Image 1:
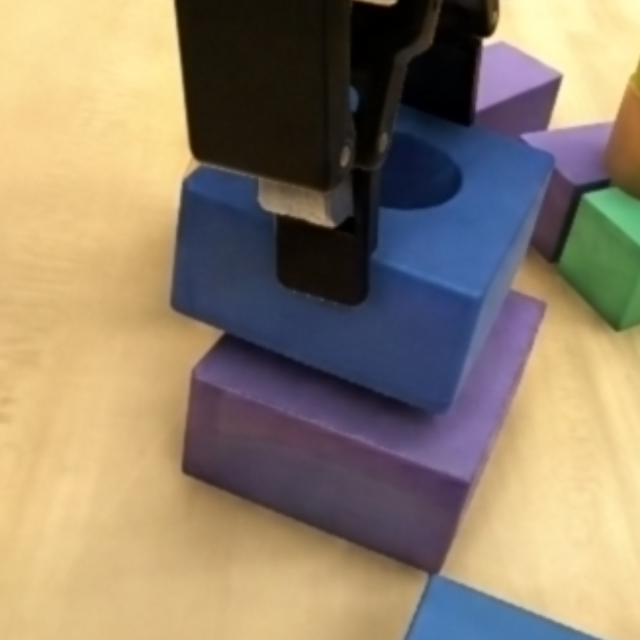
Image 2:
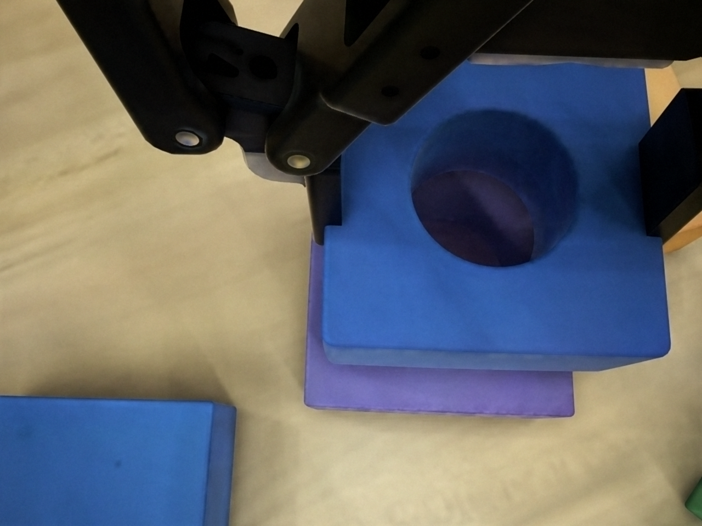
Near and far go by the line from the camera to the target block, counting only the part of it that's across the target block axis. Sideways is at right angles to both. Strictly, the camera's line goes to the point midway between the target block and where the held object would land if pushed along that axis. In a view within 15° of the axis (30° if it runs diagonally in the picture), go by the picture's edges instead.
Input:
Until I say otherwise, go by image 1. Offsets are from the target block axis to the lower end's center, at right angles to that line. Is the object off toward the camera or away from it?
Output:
away

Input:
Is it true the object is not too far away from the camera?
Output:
No

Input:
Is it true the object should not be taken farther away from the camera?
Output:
Yes

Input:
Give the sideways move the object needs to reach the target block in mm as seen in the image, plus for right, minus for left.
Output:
+9.6 mm
